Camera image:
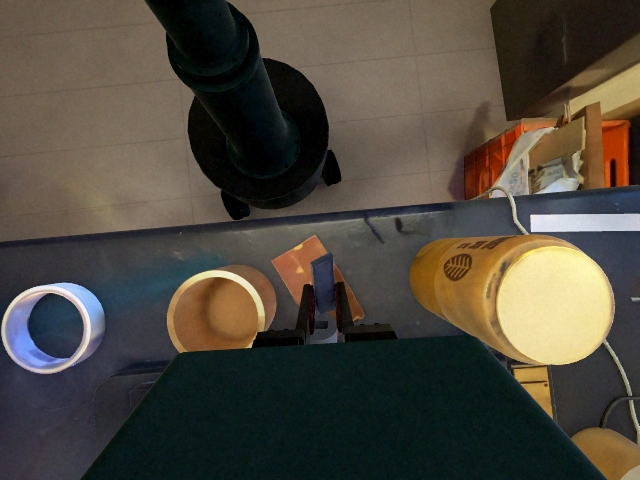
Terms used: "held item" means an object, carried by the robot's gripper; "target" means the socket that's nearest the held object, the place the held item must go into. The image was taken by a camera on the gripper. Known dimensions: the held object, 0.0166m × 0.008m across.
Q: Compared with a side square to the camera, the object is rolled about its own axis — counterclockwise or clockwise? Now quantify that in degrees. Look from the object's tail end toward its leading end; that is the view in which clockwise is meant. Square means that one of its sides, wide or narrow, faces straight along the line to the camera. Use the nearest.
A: counterclockwise, 17°
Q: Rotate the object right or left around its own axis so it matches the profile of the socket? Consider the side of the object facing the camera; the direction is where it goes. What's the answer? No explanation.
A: left
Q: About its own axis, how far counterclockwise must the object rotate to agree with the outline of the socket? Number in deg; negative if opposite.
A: -19
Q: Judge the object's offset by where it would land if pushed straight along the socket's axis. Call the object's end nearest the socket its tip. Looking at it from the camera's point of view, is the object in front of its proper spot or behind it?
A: front
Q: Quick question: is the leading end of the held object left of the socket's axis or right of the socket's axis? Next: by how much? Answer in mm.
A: right, 7 mm
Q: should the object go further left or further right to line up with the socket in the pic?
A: further left
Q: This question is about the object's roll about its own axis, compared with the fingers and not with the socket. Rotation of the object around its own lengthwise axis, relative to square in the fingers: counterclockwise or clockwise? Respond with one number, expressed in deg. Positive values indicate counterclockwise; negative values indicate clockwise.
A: 19
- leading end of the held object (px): (326, 310)
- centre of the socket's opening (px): (317, 324)
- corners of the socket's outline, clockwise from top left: (308, 321), (327, 321), (328, 328), (307, 328)
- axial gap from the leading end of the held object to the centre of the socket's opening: 21 mm
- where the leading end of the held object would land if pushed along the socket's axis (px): (325, 329)
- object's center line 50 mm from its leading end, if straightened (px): (327, 258)
